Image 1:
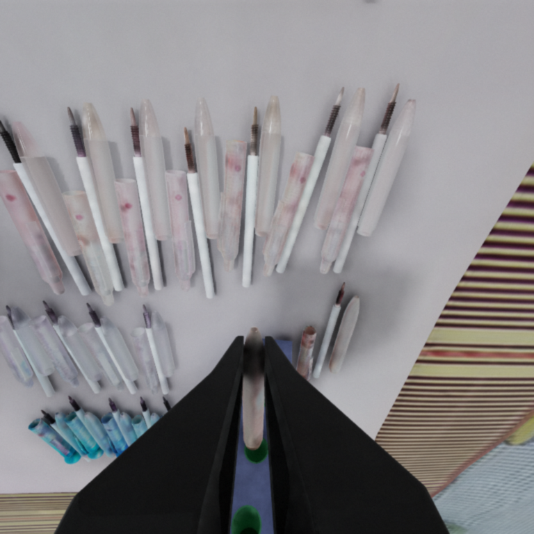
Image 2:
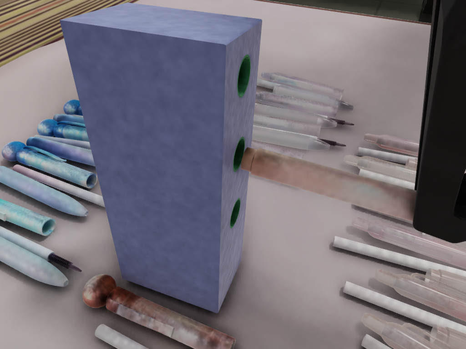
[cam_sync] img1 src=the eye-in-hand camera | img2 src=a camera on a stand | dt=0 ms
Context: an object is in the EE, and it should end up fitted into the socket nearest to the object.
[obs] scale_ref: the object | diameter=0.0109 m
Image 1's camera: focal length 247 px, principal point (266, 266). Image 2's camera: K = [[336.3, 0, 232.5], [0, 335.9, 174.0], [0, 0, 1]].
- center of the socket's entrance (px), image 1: (256, 448)
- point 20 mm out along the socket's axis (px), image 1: (255, 430)
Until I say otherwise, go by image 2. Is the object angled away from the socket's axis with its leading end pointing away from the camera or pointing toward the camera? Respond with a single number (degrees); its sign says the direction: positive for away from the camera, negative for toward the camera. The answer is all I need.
0
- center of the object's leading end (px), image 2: (244, 158)
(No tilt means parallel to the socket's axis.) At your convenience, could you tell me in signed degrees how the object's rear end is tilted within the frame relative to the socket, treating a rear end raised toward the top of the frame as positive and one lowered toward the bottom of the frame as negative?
-2°
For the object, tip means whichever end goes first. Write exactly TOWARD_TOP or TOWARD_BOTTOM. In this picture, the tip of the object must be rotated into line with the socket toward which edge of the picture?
TOWARD_BOTTOM
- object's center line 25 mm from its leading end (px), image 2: (306, 175)
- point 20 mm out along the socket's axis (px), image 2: (289, 166)
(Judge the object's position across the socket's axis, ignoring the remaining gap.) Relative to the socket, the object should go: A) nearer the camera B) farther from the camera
A
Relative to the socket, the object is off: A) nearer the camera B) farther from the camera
B
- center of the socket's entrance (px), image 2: (239, 154)
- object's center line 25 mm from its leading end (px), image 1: (253, 416)
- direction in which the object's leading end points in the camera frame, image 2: [-0.93, -0.28, 0.25]
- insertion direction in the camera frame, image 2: [-0.94, -0.24, 0.25]
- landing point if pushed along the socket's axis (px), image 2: (240, 157)
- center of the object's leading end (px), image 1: (253, 441)
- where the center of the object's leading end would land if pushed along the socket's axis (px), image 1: (253, 442)
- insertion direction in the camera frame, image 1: [-0.01, 0.86, 0.52]
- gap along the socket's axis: 1.8 mm
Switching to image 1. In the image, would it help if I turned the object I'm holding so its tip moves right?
Yes
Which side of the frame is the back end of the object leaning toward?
Right
